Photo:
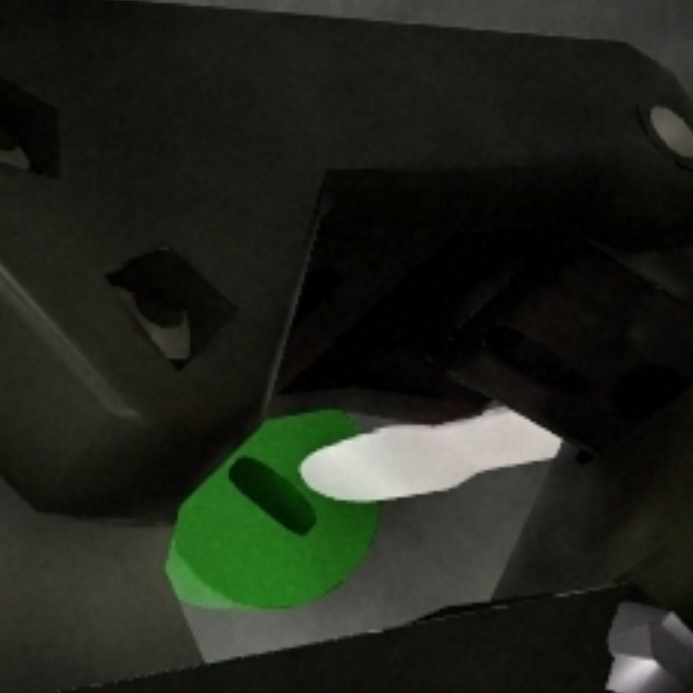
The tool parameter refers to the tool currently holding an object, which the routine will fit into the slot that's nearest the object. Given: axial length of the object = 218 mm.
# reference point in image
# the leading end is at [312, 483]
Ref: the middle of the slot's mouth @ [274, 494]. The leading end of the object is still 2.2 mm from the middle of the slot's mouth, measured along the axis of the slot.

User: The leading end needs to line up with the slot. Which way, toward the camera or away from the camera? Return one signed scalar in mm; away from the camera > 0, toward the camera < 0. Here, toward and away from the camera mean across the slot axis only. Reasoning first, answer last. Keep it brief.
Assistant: Leading end at [312, 483], slot at [274, 494]
Gap along the axis ≈ 2.2 mm
Pushed straight in, it lands at [309, 484]
Its miss has a component of 37.0 px away from the camera
Scale that way ≈ 4.91 px/mm
Offset = 37.0 / 4.91 = 7.5 mm
So: -7.5
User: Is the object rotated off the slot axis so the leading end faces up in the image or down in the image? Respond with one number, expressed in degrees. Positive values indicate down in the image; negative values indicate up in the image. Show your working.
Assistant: Leading end at [312, 483]
50 mm back along its center line: [392, 460]
If it were straight, that would be at [391, 462]
The difference has a component of 1.4 px up in the image
At about 5.94 px/mm, that's 1.4 / 5.94 = 0.2 mm
Its rear end leans asin(0.2 / 50) = 0° that way
So: 0
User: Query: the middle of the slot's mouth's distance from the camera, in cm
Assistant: 33.2 cm
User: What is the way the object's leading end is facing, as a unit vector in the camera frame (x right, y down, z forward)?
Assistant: [-0.31, 0.16, 0.94]
